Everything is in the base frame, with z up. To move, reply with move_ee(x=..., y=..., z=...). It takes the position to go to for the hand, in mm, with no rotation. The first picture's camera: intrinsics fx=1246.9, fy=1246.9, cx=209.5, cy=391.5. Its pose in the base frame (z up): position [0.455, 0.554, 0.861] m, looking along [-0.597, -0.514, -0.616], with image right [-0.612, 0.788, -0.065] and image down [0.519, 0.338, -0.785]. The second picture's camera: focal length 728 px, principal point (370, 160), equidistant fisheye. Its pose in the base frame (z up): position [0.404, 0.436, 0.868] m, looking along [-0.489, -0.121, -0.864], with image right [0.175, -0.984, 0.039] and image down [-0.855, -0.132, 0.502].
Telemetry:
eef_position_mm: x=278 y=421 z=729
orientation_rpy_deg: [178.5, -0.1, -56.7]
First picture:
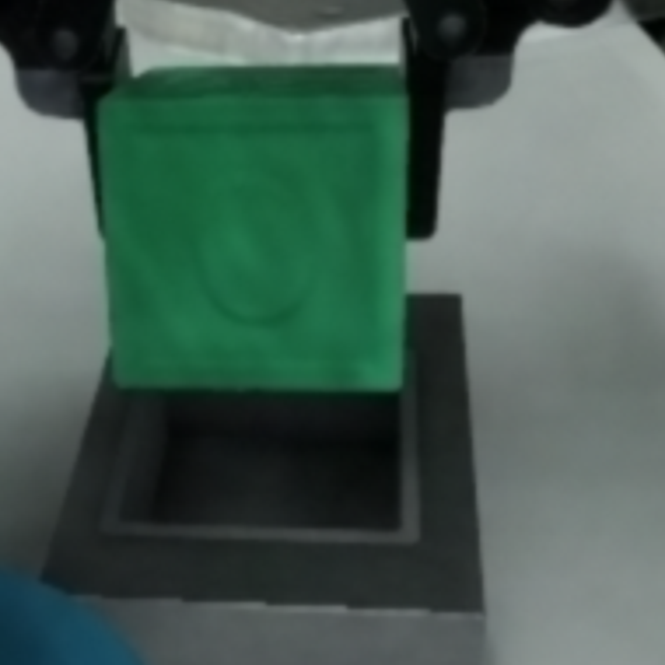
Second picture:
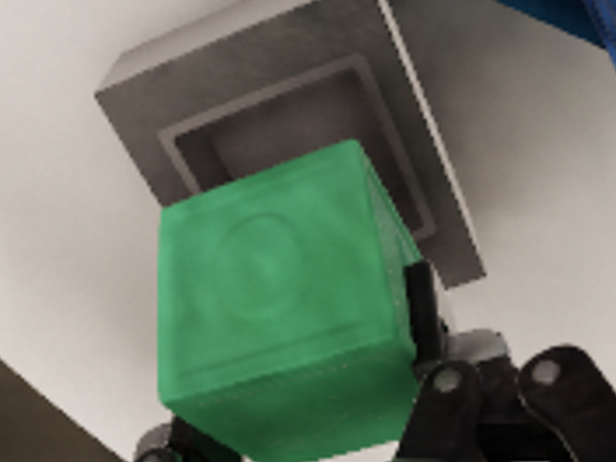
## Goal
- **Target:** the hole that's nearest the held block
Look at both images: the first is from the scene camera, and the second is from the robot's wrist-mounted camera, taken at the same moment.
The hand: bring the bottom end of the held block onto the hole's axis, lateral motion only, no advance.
move_ee(x=279, y=421, z=729)

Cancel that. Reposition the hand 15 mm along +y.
move_ee(x=278, y=436, z=729)
